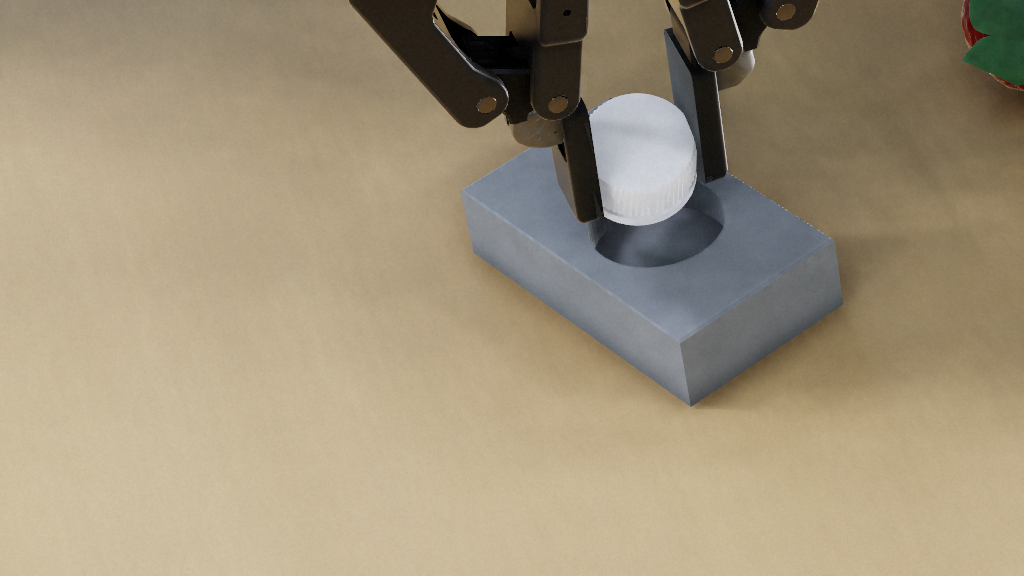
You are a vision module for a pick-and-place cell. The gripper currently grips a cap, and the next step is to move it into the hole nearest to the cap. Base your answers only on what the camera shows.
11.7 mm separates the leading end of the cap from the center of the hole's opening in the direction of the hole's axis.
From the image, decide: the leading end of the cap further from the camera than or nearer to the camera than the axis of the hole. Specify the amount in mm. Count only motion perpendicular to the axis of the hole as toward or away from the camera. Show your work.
Leading end at [636, 172], hole at [656, 221]
Gap along the axis ≈ 11.7 mm
Pushed straight in, it lands at [642, 207]
Its miss has a component of 16.8 px further from the camera
Scale that way ≈ 2.41 px/mm
Offset = 16.8 / 2.41 = 7.0 mm
Final answer: Further, 7.0 mm
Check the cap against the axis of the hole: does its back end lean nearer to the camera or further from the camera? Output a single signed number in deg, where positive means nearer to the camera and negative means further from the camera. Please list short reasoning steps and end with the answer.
If it were straight, the cap would be seen about 51° from end-on
It's seen about 28° from end-on
Its back end leans 51 - 28 = 23° nearer to the camera, so its leading end points further from the camera
Final answer: 23
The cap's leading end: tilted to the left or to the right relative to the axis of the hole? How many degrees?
Left, 6°
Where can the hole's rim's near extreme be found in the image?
[664, 265]
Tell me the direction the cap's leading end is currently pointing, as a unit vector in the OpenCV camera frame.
[0.01, 0.44, 0.90]
